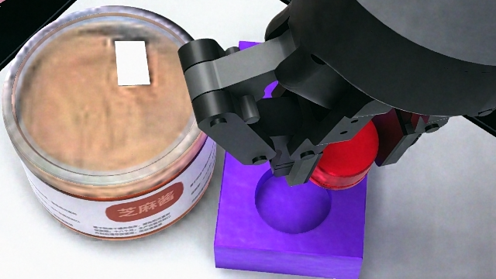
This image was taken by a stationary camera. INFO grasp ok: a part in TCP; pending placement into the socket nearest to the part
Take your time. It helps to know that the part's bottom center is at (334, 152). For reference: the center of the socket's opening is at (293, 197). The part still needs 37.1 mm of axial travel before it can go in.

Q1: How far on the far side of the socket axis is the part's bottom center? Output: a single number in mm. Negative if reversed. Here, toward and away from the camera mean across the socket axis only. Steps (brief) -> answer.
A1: Bottom at (334, 152), socket at (293, 197)
Gap along the axis ≈ 37.1 mm
Pushed straight in, it lands at (328, 193)
Its miss has a component of 7.1 px away from the camera
Scale that way ≈ 2.17 px/mm
Offset = 7.1 / 2.17 = 3.3 mm
=> +3.3
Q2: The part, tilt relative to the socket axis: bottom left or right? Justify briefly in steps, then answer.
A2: Bottom at (334, 152)
10 mm back along its center line: (339, 143)
If it were straight, that would be at (335, 140)
The difference has a component of 3.8 px right
At about 2.65 px/mm, that's 3.8 / 2.65 = 1.4 mm
Its top leans asin(1.4 / 10) = 8° that way, so its bottom points left
=> Left
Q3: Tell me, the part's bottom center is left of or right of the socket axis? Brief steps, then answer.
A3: Bottom at (334, 152), socket at (293, 197)
Gap along the axis ≈ 37.1 mm
Pushed straight in, it lands at (328, 193)
Its miss has a component of 34.2 px right
Scale that way ≈ 2.4 px/mm
Offset = 34.2 / 2.4 = 14.3 mm
=> Right
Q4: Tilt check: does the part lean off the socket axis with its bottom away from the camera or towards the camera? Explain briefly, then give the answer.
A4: Bottom at (334, 152)
10 mm back along its center line: (339, 143)
If it were straight, that would be at (335, 140)
The difference has a component of 2.8 px towards the camera
At about 2.32 px/mm, that's 2.8 / 2.32 = 1.2 mm
Its top leans asin(1.2 / 10) = 7° that way, so its bottom points away from the camera
=> Away
